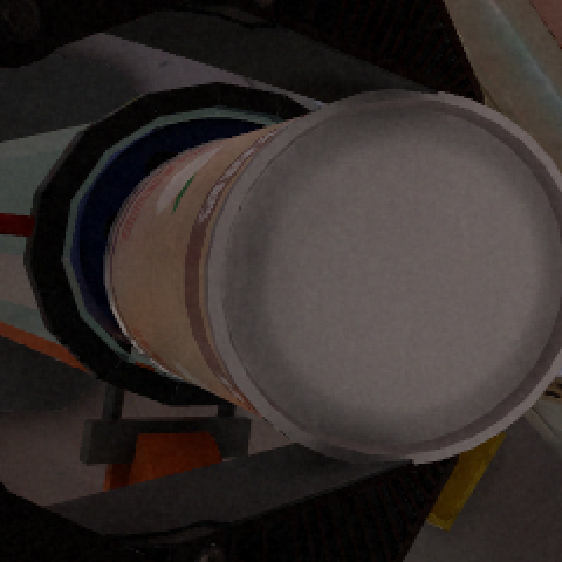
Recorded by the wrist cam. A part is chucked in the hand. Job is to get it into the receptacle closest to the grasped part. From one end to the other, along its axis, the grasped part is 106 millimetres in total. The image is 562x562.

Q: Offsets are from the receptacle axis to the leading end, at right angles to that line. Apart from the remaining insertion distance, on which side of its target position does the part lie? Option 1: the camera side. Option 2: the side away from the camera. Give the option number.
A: 2

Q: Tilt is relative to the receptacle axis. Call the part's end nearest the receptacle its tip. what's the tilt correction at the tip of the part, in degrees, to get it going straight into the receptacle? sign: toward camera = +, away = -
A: +6°

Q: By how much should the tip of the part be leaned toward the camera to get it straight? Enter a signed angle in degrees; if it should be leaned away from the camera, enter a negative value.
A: 6°

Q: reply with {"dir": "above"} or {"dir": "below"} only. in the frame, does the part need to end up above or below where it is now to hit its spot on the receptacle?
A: {"dir": "above"}

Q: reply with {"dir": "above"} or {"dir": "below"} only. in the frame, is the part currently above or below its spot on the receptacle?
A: {"dir": "below"}

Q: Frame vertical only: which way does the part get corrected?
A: Toward the top
